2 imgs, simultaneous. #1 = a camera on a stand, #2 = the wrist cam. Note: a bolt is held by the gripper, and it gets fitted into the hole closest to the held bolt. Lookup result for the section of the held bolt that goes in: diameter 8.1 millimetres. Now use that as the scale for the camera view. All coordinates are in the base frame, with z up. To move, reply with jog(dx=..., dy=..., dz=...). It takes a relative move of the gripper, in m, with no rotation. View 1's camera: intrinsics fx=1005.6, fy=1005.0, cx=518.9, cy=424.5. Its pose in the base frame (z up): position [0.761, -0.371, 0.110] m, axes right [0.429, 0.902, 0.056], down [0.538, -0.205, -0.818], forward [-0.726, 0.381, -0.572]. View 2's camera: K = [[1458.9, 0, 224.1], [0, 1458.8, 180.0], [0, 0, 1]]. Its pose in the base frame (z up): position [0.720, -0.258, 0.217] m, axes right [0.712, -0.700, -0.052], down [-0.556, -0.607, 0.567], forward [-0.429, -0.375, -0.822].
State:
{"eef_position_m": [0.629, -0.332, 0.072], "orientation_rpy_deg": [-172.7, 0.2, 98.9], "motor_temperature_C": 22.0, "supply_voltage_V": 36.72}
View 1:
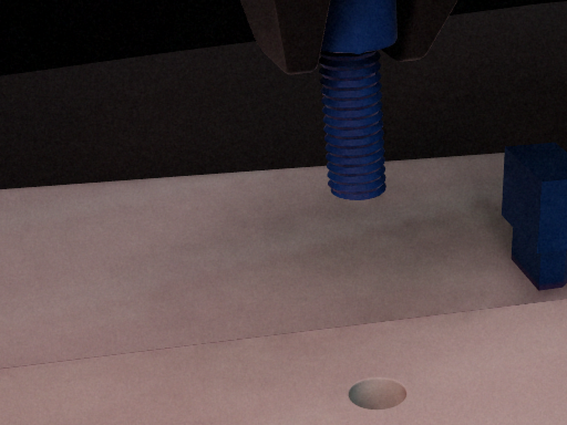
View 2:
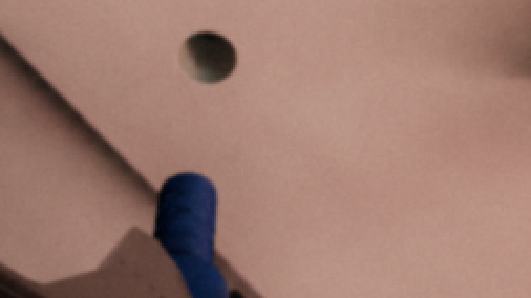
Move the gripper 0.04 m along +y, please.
jog(dx=0.000, dy=0.040, dz=0.000)
